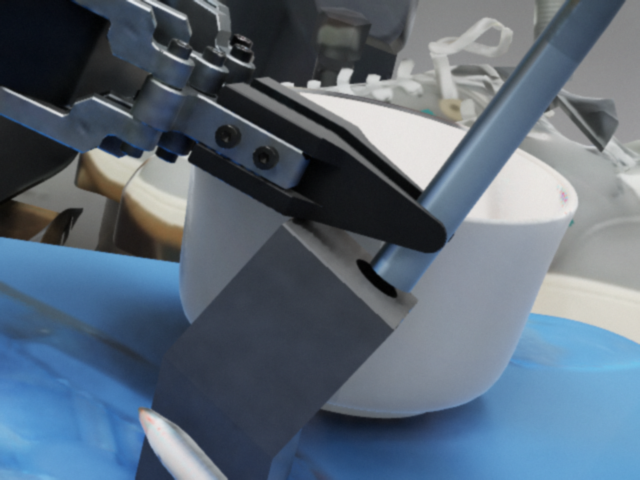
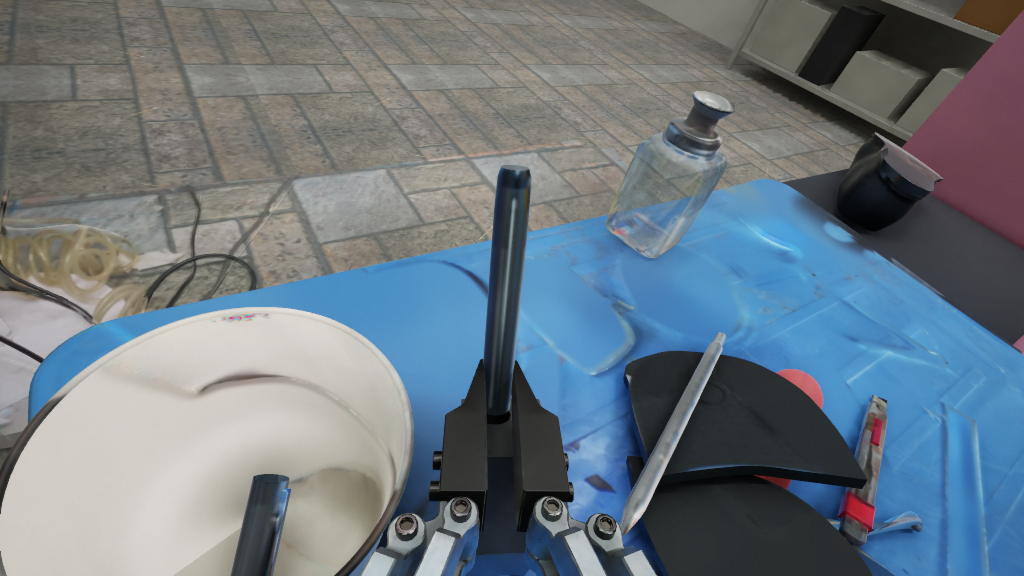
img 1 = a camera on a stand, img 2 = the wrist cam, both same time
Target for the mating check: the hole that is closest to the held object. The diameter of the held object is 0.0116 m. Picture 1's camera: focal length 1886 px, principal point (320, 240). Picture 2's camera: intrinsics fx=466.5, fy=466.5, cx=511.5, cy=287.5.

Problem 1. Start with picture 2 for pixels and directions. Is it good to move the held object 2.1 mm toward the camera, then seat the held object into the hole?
No. Swing the held object's tail end 6° away from the camera, pivoting on its leading end. Then make that move, and slide it straight in.
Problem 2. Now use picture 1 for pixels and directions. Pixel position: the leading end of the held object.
(390, 277)
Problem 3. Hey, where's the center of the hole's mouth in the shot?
(376, 278)
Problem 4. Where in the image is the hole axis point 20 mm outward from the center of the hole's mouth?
(433, 217)
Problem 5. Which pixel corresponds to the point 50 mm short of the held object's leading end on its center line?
(517, 106)
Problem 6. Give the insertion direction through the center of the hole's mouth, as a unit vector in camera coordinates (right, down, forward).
[-0.65, 0.71, 0.27]
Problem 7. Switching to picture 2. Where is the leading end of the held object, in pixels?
(495, 405)
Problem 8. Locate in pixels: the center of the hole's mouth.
(493, 414)
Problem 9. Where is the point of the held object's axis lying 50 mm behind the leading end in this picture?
(505, 287)
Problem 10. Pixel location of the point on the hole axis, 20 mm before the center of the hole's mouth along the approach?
(497, 367)
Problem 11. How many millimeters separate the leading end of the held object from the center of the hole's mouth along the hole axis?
2.7 mm
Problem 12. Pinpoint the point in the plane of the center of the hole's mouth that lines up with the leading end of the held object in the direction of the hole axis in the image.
(494, 411)
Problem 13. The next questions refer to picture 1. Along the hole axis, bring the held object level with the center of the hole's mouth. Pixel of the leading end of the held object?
(382, 285)
